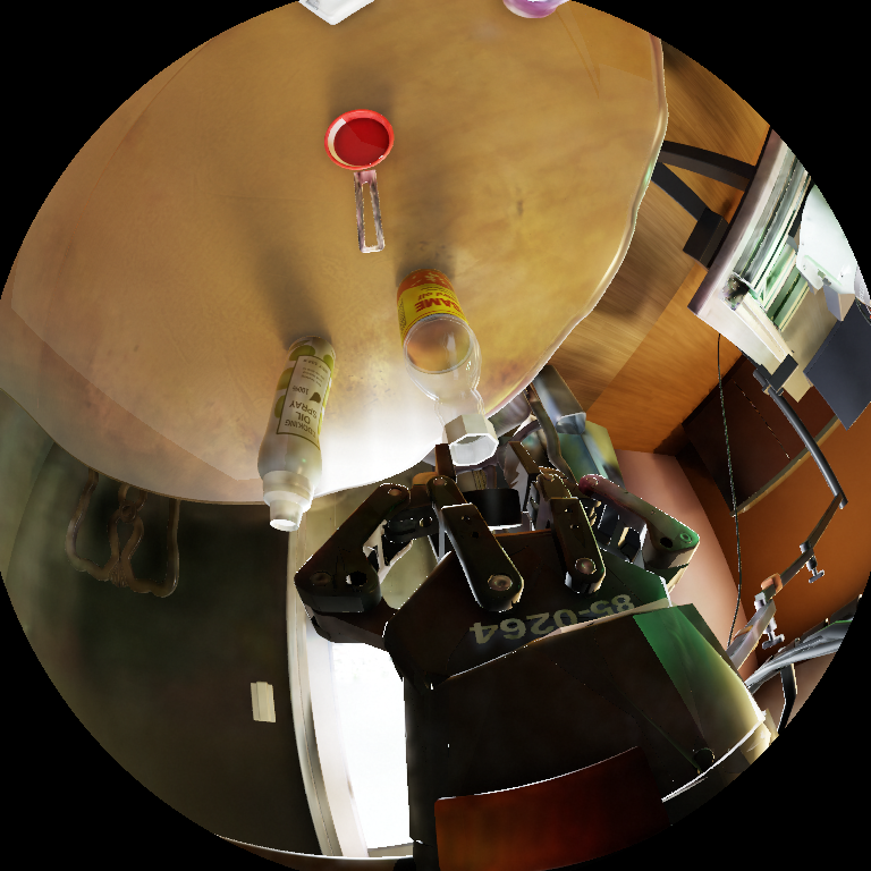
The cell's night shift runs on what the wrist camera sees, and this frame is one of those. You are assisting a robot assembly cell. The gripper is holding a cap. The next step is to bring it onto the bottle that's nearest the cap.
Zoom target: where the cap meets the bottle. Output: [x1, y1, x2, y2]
[390, 410, 550, 570]
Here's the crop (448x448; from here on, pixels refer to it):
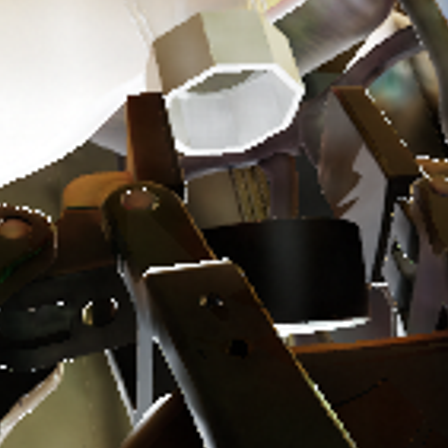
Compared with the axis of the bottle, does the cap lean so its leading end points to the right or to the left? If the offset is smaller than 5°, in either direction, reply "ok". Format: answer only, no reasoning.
right
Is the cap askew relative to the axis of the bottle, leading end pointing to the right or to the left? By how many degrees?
right, 9°
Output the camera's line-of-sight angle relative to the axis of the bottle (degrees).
55°
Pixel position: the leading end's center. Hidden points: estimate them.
[261, 236]
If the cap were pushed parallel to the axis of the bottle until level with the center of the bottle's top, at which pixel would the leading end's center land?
[227, 109]
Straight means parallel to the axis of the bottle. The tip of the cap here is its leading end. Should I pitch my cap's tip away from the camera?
Yes.
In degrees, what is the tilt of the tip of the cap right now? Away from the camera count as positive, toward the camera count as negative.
-17°
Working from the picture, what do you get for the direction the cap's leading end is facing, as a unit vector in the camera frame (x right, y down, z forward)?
[-0.06, -0.93, 0.35]
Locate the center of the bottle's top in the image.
[229, 111]
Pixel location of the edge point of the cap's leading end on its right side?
[361, 224]
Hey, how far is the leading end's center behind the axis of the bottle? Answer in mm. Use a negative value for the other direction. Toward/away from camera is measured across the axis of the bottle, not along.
-0.8
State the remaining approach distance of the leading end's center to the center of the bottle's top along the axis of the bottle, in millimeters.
28.2 mm
